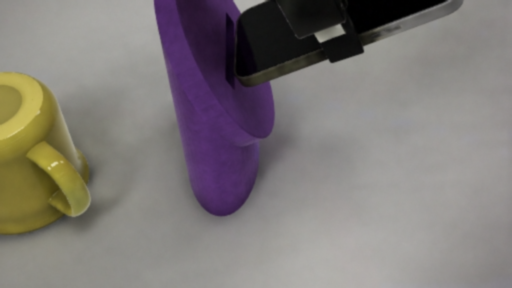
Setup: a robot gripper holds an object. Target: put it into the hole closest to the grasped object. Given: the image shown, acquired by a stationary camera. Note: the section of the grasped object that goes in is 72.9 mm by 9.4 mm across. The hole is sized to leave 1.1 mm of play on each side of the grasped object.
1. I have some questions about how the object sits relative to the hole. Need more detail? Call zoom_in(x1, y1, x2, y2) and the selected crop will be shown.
zoom_in(170, 0, 370, 200)
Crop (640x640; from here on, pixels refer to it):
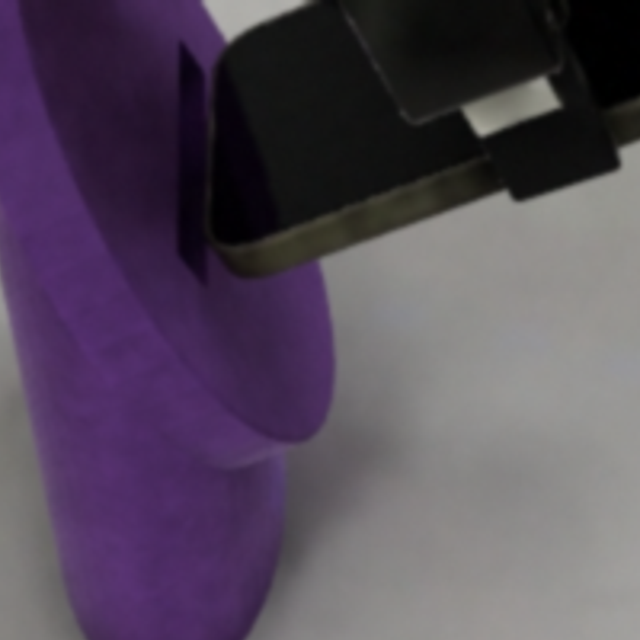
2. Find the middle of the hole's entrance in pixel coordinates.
[192, 157]
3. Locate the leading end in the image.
[215, 163]
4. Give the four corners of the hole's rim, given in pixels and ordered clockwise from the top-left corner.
[179, 37], [205, 73], [206, 290], [177, 253]
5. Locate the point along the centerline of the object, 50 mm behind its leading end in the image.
[429, 78]
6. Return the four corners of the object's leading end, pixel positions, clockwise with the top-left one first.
[209, 60], [229, 89], [222, 275], [200, 245]
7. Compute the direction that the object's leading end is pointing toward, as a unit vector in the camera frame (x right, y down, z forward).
[-0.89, 0.29, 0.35]
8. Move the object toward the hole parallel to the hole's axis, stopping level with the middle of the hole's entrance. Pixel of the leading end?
[193, 173]
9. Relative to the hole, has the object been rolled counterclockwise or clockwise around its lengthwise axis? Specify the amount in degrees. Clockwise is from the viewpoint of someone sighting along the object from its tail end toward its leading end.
Counterclockwise, 1°
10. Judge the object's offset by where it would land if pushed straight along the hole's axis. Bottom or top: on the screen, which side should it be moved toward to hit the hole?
top
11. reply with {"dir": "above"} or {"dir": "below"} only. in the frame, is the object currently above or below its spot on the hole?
{"dir": "below"}
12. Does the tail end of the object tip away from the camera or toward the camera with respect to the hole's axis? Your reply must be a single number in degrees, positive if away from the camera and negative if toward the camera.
-1
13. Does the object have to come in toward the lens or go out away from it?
out
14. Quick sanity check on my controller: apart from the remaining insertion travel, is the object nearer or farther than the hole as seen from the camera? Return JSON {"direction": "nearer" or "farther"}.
{"direction": "nearer"}
